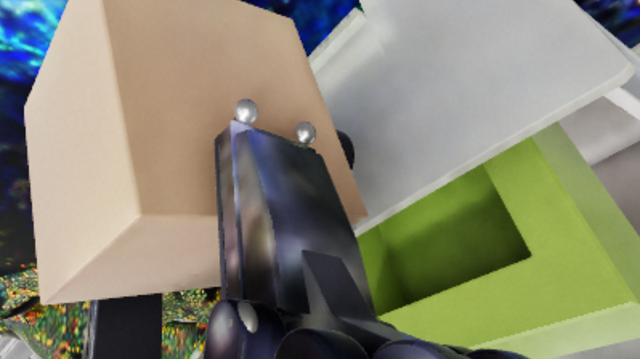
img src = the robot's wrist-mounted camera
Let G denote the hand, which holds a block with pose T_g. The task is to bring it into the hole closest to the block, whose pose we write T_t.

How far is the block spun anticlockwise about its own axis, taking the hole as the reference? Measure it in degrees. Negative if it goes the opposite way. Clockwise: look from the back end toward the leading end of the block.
-5

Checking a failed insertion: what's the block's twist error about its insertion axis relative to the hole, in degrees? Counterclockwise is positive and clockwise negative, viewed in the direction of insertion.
-5°

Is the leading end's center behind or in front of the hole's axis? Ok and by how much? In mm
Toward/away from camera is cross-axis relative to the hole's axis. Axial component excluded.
0.4 mm behind

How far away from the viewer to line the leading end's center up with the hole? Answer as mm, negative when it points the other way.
-0.4

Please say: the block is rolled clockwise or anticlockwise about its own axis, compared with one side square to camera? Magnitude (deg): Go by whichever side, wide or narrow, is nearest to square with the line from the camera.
32° anticlockwise

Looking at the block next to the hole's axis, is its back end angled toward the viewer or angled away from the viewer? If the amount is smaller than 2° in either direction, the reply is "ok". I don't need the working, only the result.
Toward

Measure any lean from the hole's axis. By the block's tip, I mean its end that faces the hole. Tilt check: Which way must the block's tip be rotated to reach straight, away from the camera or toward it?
The tip must be rotated 8° toward the camera.

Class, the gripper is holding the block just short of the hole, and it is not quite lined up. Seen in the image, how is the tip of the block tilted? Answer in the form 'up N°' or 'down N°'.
up 10°

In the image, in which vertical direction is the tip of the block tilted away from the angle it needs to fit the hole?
Up

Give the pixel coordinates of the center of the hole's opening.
(407, 214)

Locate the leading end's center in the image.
(256, 163)

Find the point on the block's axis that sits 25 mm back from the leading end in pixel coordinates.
(186, 156)

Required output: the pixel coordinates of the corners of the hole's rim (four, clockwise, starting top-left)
(328, 187), (449, 102), (532, 256), (366, 321)

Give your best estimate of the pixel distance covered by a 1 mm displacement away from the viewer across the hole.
2.4

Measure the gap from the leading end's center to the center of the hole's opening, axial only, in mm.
71.1

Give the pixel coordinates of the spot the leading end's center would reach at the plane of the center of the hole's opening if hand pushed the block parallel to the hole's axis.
(406, 214)

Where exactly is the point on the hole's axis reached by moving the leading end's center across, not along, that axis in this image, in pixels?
(257, 162)

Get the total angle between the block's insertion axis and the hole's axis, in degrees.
13
